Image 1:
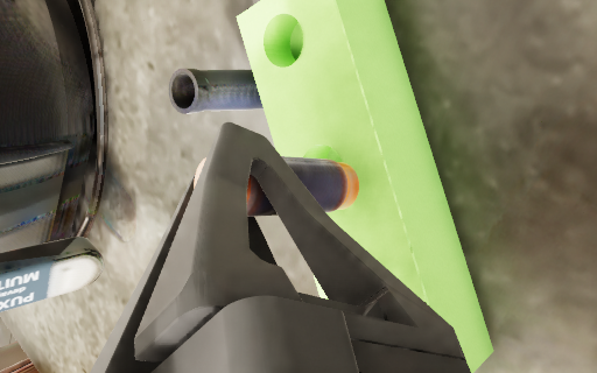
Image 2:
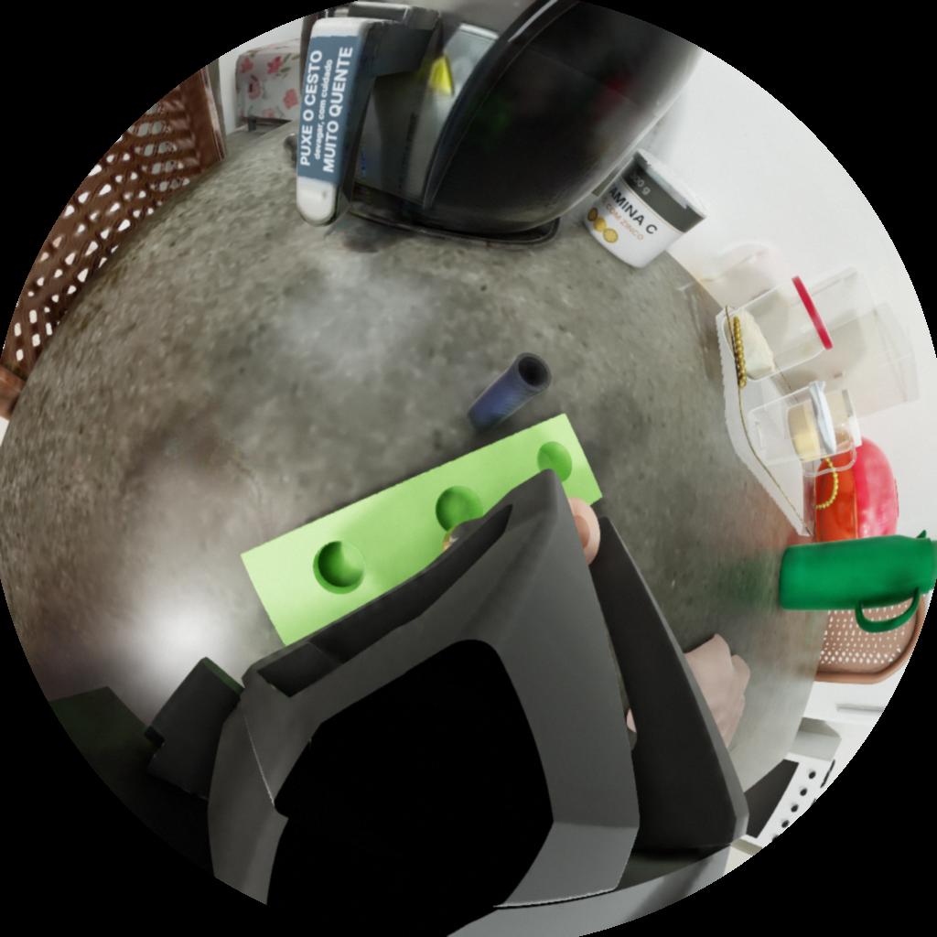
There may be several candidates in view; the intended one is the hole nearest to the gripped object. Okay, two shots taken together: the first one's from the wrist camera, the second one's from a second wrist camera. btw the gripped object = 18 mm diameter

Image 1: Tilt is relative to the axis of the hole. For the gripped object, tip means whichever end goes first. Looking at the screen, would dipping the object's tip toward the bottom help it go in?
No
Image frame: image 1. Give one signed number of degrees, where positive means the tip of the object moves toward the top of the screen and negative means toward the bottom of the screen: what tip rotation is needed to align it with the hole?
9
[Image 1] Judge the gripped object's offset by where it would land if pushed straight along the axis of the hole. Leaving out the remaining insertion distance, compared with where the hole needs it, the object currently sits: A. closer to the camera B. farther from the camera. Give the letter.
A
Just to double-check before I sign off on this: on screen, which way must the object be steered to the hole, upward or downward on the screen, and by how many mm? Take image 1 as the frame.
Upward, 7 mm
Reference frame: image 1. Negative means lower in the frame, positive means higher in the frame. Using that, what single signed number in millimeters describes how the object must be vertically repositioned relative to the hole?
+7 mm
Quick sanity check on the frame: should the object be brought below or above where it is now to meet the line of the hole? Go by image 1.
Above
